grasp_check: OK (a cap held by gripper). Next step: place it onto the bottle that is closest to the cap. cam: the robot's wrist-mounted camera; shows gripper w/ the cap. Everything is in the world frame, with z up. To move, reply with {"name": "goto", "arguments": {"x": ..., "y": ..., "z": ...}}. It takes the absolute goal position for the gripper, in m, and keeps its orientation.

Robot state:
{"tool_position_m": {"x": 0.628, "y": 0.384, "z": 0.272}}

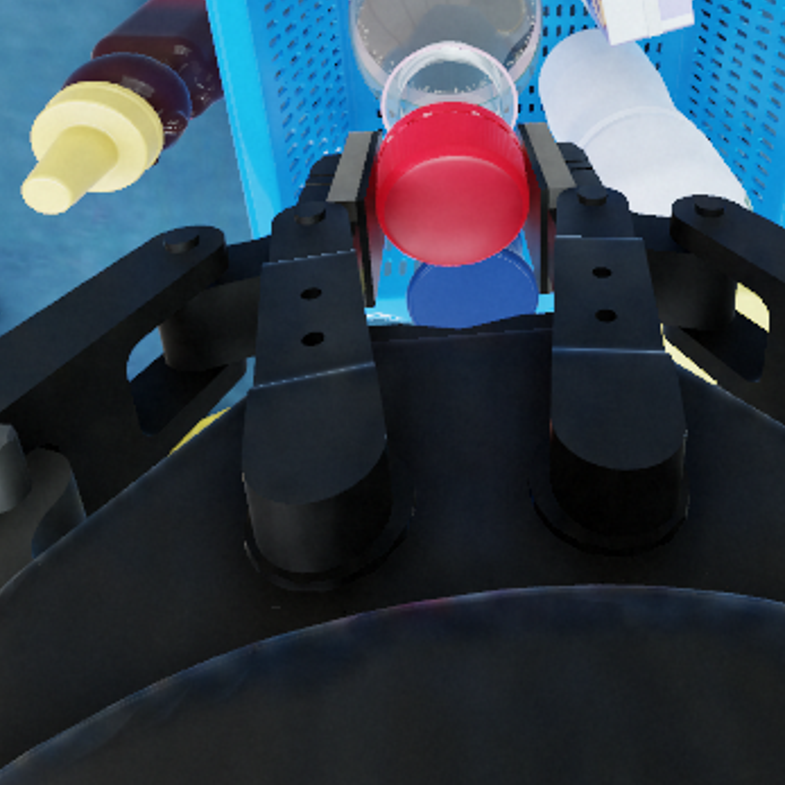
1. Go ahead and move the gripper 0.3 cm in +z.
{"name": "goto", "arguments": {"x": 0.628, "y": 0.384, "z": 0.275}}
